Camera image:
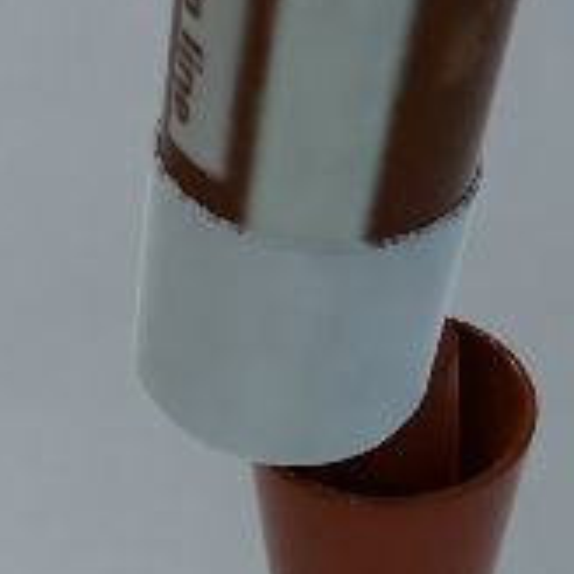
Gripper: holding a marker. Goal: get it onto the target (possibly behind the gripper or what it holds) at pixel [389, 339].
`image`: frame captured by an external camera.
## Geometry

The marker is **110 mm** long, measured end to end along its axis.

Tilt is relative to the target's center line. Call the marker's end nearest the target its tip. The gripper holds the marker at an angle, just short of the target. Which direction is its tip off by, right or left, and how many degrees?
Left, 8 degrees
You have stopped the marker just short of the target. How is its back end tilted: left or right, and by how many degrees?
Right, 8°
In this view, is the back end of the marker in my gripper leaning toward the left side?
No
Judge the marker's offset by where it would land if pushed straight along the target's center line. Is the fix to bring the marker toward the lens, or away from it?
Away from the lens, 6 mm.
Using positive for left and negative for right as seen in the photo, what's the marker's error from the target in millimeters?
+7 mm
